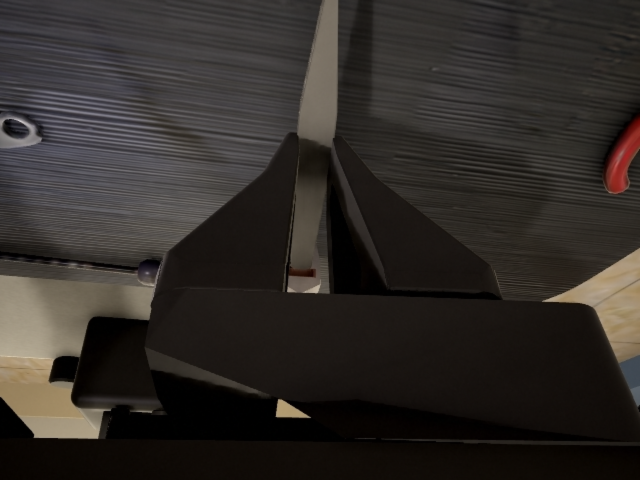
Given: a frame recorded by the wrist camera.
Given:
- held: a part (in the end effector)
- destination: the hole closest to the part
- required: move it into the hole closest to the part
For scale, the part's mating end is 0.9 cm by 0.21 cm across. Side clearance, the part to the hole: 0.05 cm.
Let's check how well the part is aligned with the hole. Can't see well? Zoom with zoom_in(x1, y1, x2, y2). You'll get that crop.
zoom_in(250, 200, 350, 300)
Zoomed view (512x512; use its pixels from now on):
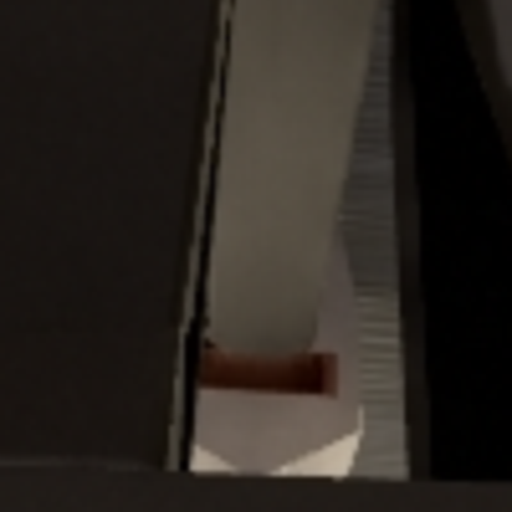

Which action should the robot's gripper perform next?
Swing the part's back end 5° right and 8° towards the camera, pivoting on its leading end. Move the part 1.7 mm towards the camera. Then push it straight in.

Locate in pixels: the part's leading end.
(259, 345)

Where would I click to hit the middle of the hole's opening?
(257, 369)

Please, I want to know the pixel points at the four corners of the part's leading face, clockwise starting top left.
(206, 332), (312, 337), (312, 358), (205, 353)

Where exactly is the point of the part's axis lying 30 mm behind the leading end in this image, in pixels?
(288, 71)

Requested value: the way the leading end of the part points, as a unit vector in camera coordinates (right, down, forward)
[-0.09, 0.63, 0.77]

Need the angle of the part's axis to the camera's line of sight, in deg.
36°

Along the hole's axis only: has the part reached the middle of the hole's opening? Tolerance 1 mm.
yes

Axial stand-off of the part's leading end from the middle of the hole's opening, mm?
0.6 mm

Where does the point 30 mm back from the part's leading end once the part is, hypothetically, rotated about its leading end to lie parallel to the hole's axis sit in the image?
(316, 134)

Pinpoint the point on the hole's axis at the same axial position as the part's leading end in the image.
(258, 366)

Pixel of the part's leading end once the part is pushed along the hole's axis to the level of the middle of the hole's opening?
(258, 349)

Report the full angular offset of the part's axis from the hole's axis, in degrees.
10°
